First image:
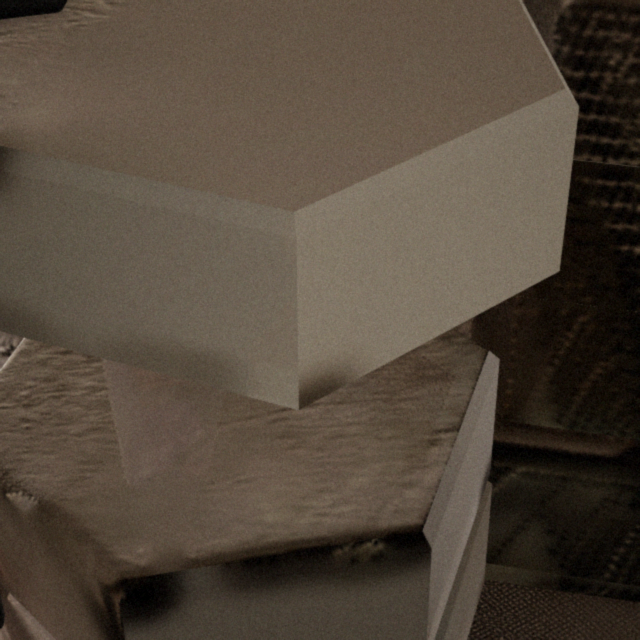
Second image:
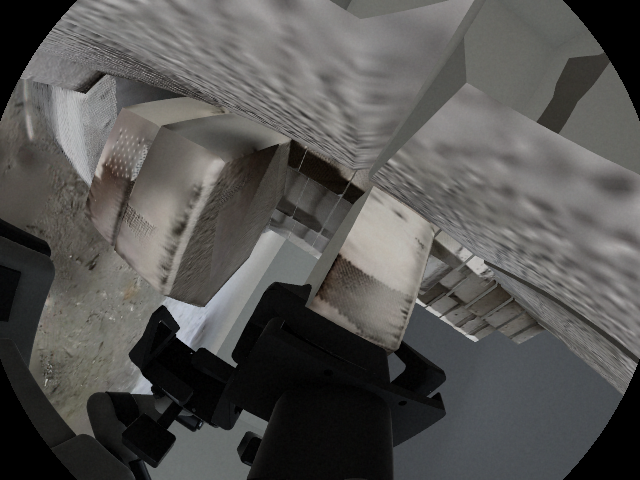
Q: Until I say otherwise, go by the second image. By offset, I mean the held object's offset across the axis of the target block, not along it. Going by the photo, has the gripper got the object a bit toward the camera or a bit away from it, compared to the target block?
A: A bit away from the camera, 14.6 mm.
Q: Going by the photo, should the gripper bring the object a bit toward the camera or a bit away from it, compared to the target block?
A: A bit toward the camera, 14.6 mm.
